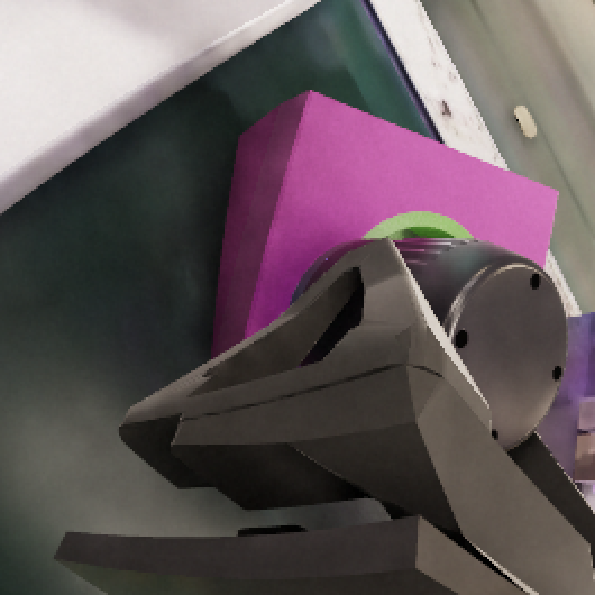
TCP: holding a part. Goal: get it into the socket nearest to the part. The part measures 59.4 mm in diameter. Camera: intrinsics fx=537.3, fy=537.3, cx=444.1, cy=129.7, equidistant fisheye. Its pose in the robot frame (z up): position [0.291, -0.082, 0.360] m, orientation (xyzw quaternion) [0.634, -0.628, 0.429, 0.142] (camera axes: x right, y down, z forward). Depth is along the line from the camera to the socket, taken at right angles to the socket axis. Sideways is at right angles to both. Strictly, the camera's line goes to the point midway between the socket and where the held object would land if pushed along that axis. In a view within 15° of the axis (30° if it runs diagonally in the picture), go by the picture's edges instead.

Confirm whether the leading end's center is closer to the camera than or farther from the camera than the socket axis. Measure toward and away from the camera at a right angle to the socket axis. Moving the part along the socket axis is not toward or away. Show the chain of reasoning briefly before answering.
Leading end at (360, 324), socket at (419, 305)
Gap along the axis ≈ 9.3 mm
Pushed straight in, it lands at (348, 318)
Its miss has a component of 62.0 px closer to the camera
Scale that way ≈ 2.39 px/mm
Offset = 62.0 / 2.39 = 25.9 mm
=> closer
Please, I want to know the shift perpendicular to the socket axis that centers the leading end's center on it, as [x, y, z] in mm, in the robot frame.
[2.3, -28.3, 6.8]
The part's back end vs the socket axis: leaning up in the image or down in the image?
up
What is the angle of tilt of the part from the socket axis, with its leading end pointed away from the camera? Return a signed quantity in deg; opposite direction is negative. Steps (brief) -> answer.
If it were straight, the part would be seen about 30° from end-on
It's seen about 37° from end-on
Its back end leans 37 - 30 = 7° farther from the camera, so its leading end points closer to the camera
=> -7
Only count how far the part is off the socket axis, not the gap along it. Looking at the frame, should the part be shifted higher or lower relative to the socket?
Higher
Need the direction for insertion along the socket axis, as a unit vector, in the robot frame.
[0.29, -0.20, -0.93]
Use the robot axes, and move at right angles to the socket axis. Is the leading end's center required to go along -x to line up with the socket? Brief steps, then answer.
Move down in the image ≈ -13.4 mm, along [-0.88, 0.32, -0.34]
Move farther from the camera ≈ 25.9 mm, along [-0.37, -0.93, 0.09]
x: -13.4 × -0.88 + 25.9 × -0.37 = 2.2 mm
=> no
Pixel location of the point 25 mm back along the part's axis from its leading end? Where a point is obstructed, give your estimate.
(410, 336)
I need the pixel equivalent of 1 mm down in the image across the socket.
2.7
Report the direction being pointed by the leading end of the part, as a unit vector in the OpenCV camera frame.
[-0.70, 0.13, 0.71]
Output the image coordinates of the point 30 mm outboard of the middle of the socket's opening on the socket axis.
(469, 320)
